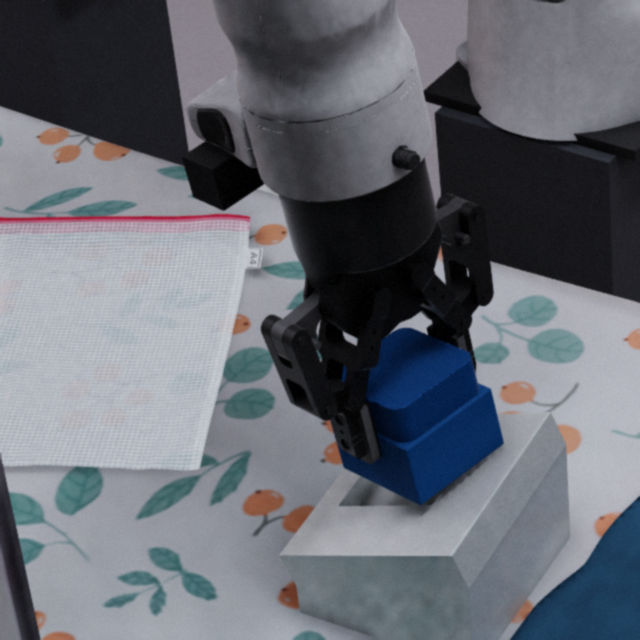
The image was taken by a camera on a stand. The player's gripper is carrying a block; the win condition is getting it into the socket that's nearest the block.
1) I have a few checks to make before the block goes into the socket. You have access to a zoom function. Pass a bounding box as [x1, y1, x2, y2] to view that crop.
[290, 290, 640, 640]
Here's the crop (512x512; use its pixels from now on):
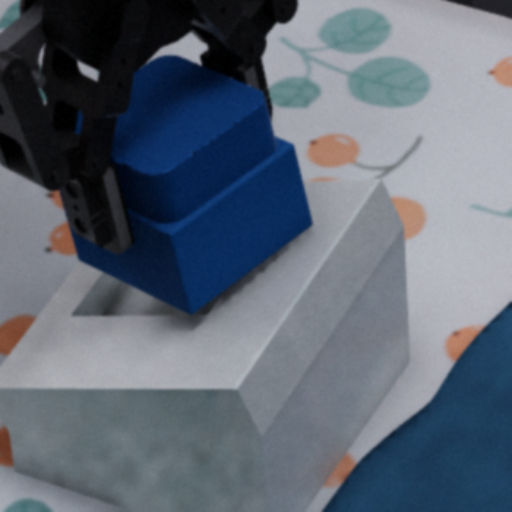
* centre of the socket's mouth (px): (178, 259)
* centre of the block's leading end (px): (195, 243)
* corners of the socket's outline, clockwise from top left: (150, 207), (287, 203), (208, 314), (70, 316)
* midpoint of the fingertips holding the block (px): (177, 187)
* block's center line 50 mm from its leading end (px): (166, 133)
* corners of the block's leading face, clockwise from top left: (77, 261), (199, 173), (315, 225), (191, 317)
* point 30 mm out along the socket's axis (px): (145, 196)
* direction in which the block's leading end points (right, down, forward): [0.23, 0.82, 0.52]
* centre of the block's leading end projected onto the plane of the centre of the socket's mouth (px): (205, 262)
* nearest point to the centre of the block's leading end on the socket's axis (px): (168, 240)
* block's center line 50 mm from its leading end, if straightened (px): (140, 135)

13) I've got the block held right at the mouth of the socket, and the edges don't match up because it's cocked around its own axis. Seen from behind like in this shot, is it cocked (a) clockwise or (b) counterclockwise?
a

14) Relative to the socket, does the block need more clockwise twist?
No.

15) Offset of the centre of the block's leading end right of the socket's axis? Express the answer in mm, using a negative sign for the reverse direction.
8

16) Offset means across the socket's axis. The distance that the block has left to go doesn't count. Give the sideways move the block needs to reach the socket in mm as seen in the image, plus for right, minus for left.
-8 mm

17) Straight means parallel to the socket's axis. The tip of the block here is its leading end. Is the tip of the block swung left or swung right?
It's swung left.

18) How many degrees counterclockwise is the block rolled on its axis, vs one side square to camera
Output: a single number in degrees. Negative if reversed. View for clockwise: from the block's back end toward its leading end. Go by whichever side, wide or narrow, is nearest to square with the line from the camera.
35

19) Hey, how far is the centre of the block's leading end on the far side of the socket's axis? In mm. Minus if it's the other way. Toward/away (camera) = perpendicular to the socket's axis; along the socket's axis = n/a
-11

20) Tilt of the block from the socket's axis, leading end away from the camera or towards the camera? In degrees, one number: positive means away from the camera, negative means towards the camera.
6

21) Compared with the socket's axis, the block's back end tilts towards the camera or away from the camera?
towards
